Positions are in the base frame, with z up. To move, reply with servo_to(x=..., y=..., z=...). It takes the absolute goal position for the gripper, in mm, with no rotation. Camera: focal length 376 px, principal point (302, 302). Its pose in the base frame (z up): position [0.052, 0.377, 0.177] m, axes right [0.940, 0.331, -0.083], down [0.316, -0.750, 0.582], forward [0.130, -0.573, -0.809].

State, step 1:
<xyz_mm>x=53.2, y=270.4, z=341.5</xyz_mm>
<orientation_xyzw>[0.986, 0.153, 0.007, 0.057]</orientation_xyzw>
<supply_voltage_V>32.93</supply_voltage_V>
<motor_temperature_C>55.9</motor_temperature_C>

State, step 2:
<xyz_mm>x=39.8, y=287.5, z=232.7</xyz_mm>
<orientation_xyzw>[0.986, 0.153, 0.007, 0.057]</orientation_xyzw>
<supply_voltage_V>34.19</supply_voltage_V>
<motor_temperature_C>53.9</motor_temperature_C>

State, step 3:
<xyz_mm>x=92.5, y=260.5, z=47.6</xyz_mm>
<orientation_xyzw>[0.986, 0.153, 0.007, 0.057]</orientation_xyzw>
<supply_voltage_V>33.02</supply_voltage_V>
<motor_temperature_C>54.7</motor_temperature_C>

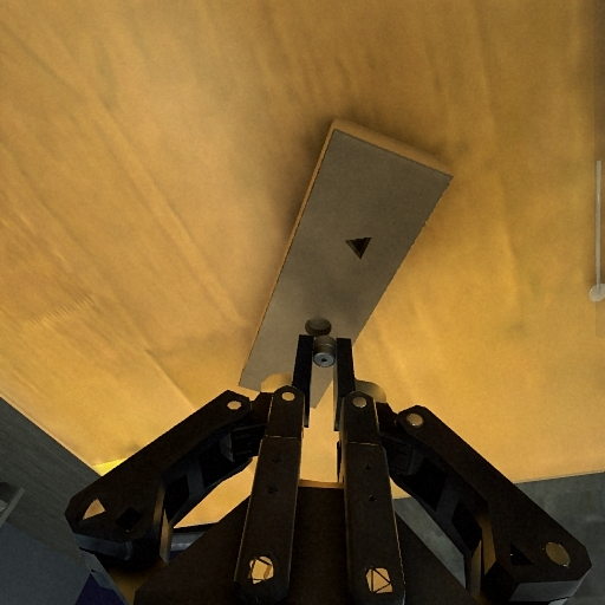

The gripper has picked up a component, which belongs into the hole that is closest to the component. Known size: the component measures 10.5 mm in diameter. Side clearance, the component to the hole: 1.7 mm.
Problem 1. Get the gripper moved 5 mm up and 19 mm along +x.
servo_to(x=111.5, y=260.5, z=52.6)

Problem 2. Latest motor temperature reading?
54.7 C

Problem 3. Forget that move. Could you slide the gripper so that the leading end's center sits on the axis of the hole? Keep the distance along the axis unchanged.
servo_to(x=90.8, y=253.2, z=47.6)
